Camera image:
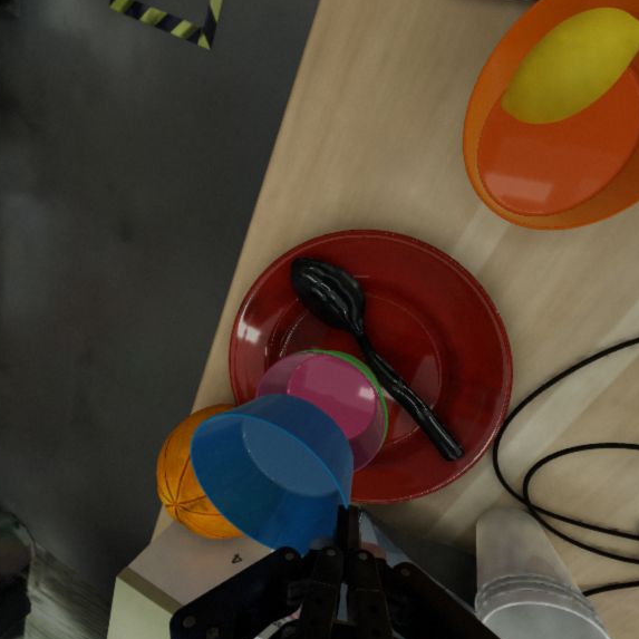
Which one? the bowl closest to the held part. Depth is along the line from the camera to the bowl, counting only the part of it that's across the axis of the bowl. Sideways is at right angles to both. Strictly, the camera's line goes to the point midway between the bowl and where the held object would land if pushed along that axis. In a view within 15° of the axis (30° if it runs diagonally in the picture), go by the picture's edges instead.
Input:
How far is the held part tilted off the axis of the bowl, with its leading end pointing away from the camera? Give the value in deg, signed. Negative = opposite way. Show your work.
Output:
If it were straight, the held part would be seen about 37° from end-on
It's seen about 48° from end-on
Its back end leans 48 - 37 = 11° further from the camera, so its leading end points nearer to the camera
Answer: -11

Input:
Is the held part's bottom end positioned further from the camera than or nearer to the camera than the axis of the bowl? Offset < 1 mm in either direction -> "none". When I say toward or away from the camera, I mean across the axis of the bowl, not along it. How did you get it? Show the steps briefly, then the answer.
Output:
Leading end at (294, 447), bowl at (315, 418)
Gap along the axis ≈ 42.0 mm
Pushed straight in, it lands at (312, 424)
Its miss has a component of 6.8 px further from the camera
Scale that way ≈ 0.97 px/mm
Offset = 6.8 / 0.97 = 7.0 mm
Answer: further
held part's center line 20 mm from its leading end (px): (282, 463)
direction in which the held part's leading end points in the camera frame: [0.43, -0.46, 0.78]
